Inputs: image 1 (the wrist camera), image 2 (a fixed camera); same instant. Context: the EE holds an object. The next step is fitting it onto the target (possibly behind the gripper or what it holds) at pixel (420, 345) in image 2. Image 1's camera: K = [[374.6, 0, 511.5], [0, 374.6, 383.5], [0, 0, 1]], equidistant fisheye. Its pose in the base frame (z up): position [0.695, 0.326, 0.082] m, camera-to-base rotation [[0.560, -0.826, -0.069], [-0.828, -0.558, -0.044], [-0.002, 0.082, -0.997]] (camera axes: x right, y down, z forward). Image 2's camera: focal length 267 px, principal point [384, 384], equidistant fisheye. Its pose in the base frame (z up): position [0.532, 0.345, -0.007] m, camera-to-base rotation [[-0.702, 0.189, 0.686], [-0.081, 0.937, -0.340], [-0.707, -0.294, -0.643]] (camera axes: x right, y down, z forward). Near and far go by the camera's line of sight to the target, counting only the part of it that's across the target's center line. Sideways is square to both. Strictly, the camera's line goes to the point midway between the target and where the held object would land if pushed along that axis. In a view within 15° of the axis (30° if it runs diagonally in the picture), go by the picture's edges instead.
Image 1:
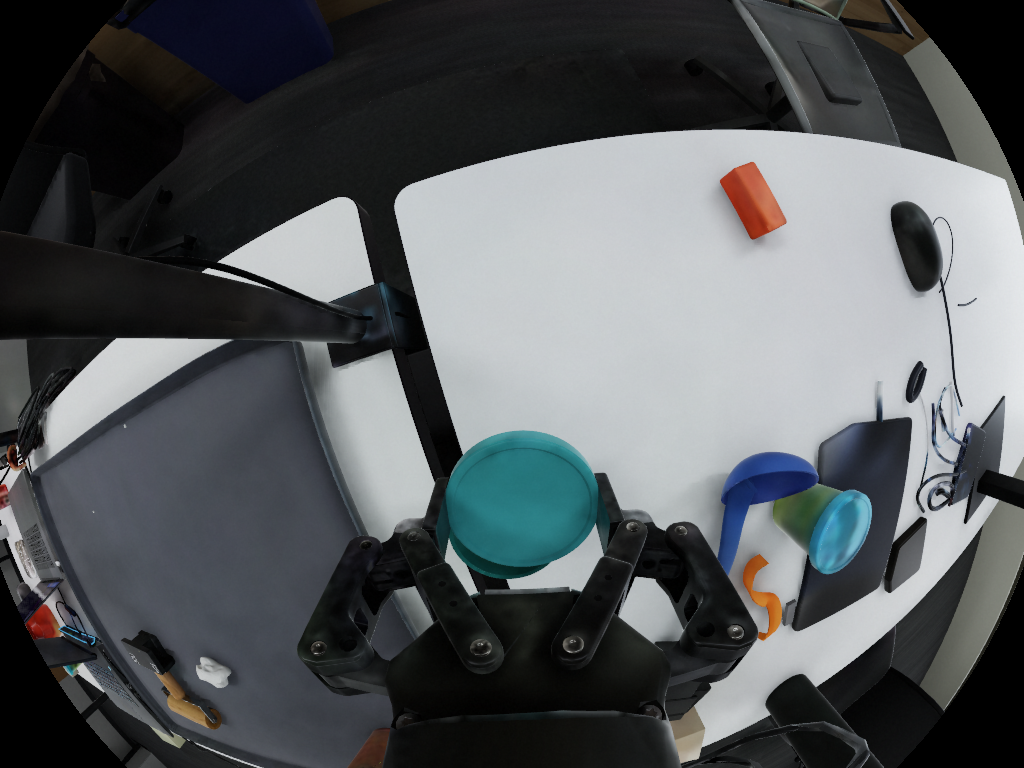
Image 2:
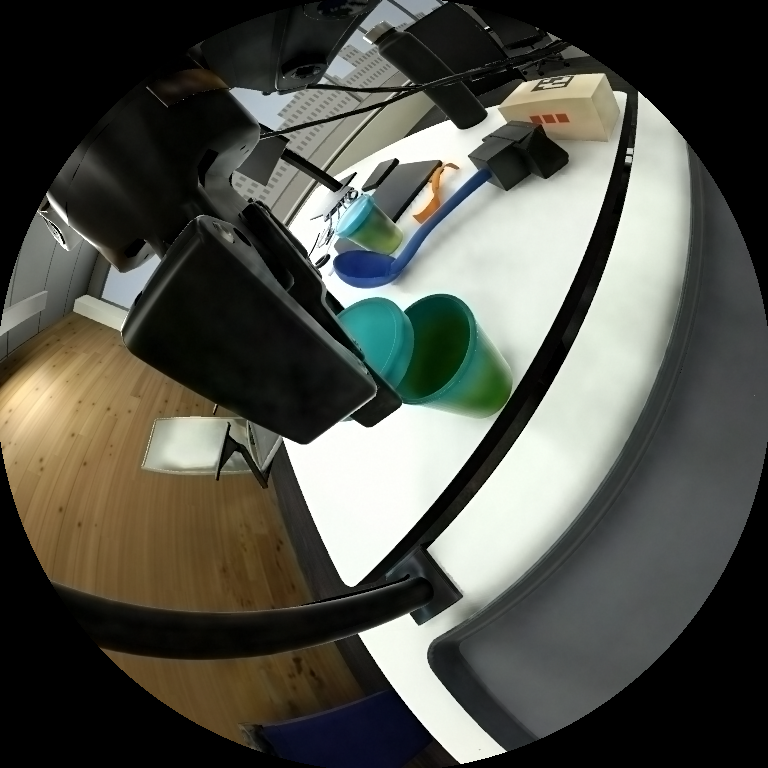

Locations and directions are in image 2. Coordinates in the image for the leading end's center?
[357, 359]
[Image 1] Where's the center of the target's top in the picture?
[506, 531]
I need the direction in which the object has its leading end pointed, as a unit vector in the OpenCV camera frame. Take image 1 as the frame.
[0.01, -0.25, 0.97]
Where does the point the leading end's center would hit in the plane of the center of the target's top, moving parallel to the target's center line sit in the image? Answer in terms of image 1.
[521, 484]
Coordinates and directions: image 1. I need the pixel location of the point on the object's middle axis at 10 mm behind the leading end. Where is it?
[522, 510]
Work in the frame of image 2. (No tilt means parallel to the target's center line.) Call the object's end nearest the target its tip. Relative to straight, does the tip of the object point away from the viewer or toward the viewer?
away
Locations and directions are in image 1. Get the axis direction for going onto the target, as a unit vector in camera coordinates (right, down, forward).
[0.00, -0.08, 1.00]
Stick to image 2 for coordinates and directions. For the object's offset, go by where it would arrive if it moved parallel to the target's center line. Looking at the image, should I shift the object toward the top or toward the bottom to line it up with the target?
Shift it toward the top of the image.
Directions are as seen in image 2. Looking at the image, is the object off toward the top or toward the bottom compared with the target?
It's off toward the bottom of the image.
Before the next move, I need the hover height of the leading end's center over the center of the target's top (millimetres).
20.5 mm
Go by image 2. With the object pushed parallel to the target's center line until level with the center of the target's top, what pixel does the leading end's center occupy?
[384, 371]
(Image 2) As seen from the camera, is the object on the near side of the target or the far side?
far
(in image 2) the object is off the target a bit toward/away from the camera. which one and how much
away, 17.4 mm
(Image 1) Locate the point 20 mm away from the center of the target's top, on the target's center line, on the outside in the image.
[506, 548]
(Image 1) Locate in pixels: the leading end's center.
[522, 499]
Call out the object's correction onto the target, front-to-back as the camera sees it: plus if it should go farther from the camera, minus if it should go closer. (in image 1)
+28.0 mm
